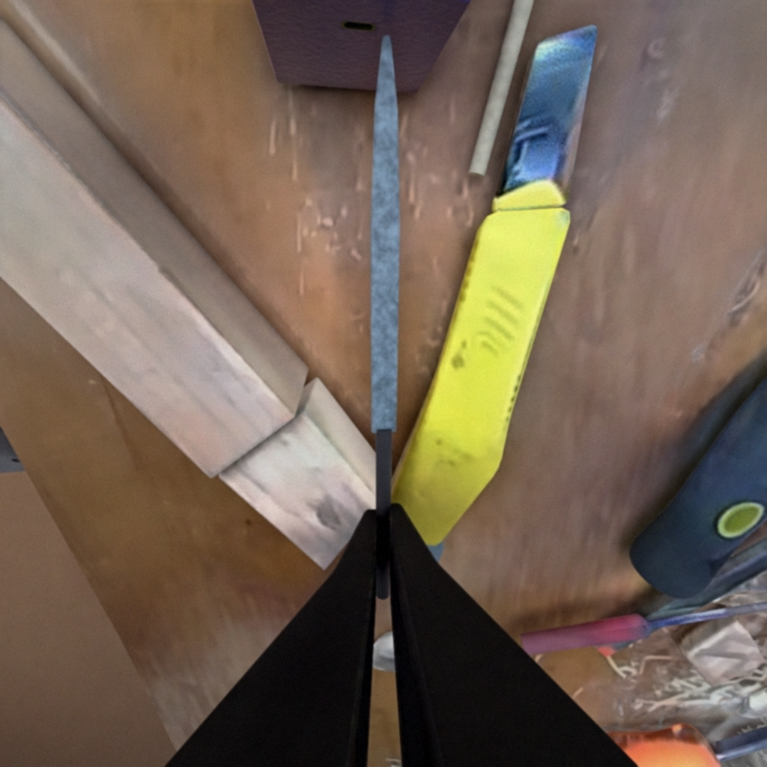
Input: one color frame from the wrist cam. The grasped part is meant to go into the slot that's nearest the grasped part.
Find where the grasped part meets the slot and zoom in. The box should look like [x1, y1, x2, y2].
[250, 0, 510, 260]
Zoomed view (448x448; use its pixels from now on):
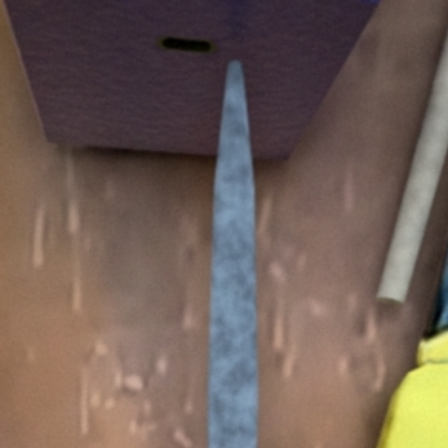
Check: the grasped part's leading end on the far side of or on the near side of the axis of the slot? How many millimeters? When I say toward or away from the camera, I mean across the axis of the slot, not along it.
near side, 0.5 mm
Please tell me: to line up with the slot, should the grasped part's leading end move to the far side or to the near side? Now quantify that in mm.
far side, 0.5 mm
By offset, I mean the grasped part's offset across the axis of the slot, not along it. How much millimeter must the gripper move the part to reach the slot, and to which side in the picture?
5.6 mm to the left
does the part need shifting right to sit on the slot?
no
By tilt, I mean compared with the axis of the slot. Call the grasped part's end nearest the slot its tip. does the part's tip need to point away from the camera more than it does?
no
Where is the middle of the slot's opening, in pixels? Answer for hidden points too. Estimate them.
[186, 45]
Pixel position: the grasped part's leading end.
[235, 65]
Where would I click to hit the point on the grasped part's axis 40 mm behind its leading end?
[232, 434]
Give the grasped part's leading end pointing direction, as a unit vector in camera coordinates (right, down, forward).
[0.00, -0.96, -0.29]
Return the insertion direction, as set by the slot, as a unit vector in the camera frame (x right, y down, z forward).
[0.02, -0.94, -0.35]
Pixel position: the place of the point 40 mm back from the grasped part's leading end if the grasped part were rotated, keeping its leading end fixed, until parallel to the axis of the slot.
[229, 434]
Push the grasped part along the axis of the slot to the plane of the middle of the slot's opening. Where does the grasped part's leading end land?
[235, 44]
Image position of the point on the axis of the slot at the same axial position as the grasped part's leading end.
[186, 65]
